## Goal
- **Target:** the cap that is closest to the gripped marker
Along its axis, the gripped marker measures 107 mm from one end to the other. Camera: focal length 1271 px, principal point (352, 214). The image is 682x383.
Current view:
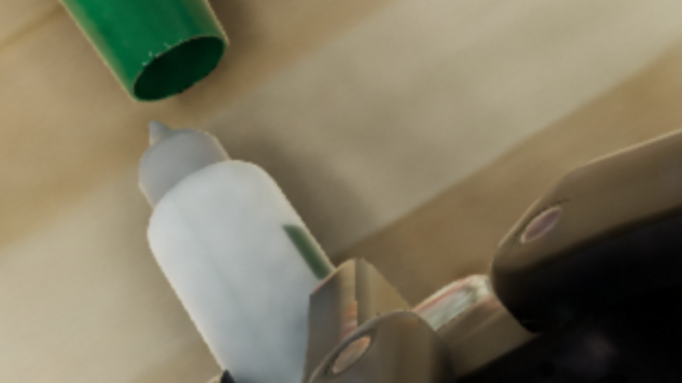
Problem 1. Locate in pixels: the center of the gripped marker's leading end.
(152, 123)
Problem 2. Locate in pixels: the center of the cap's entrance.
(179, 68)
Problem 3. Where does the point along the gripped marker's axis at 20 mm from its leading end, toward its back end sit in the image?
(223, 233)
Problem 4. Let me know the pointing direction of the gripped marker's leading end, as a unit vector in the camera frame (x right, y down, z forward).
[-0.52, -0.72, 0.47]
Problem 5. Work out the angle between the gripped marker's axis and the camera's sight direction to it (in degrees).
54°
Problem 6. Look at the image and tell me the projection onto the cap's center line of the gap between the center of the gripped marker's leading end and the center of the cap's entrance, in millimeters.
4.6 mm
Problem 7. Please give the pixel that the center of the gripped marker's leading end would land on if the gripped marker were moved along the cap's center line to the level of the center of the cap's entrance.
(136, 95)
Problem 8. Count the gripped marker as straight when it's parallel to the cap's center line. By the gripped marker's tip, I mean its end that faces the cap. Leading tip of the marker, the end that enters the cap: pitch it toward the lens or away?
Toward the lens
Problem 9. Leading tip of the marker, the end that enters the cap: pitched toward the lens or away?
Away
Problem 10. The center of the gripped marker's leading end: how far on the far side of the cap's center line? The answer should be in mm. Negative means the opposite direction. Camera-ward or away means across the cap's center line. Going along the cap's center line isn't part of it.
0.3
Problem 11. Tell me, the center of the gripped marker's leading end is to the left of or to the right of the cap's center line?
Left
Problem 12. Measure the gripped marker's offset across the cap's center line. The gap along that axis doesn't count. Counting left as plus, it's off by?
6.7 mm
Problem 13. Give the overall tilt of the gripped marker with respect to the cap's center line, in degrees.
14°
